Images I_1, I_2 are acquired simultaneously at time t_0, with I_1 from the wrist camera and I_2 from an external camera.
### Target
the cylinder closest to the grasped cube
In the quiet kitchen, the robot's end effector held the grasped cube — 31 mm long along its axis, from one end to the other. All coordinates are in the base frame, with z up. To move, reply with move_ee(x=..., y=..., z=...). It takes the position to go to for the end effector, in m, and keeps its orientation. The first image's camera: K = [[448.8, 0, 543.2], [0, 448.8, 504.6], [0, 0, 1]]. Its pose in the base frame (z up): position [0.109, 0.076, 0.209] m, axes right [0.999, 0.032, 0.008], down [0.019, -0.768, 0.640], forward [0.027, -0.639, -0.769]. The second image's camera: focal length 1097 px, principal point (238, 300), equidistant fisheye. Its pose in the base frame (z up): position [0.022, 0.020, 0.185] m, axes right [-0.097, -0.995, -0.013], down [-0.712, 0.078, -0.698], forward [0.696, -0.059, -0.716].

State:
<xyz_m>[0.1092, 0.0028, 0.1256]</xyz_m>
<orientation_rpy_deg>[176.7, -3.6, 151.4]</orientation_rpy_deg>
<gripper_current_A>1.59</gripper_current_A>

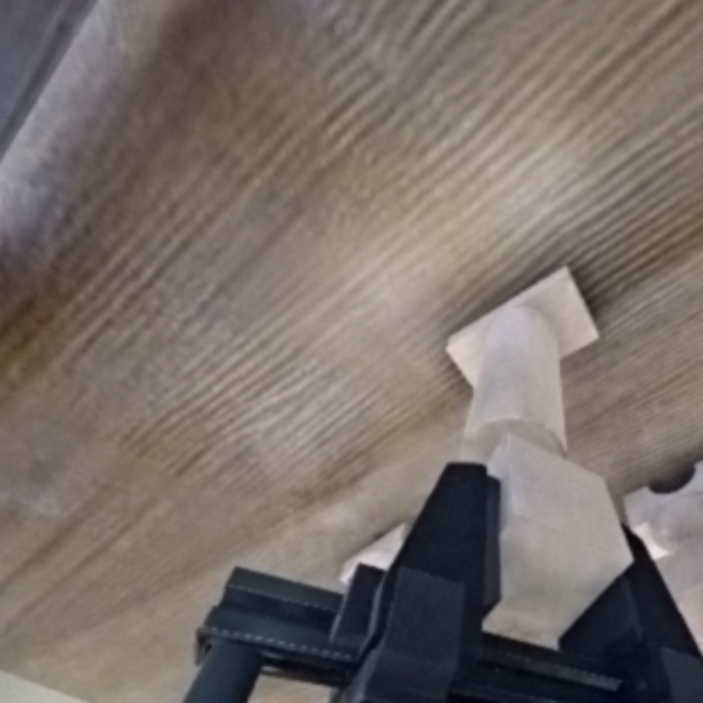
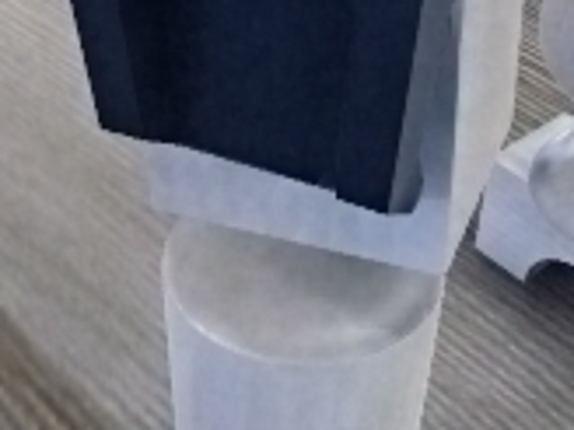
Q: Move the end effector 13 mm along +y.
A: move_ee(x=0.1092, y=0.0158, z=0.1256)
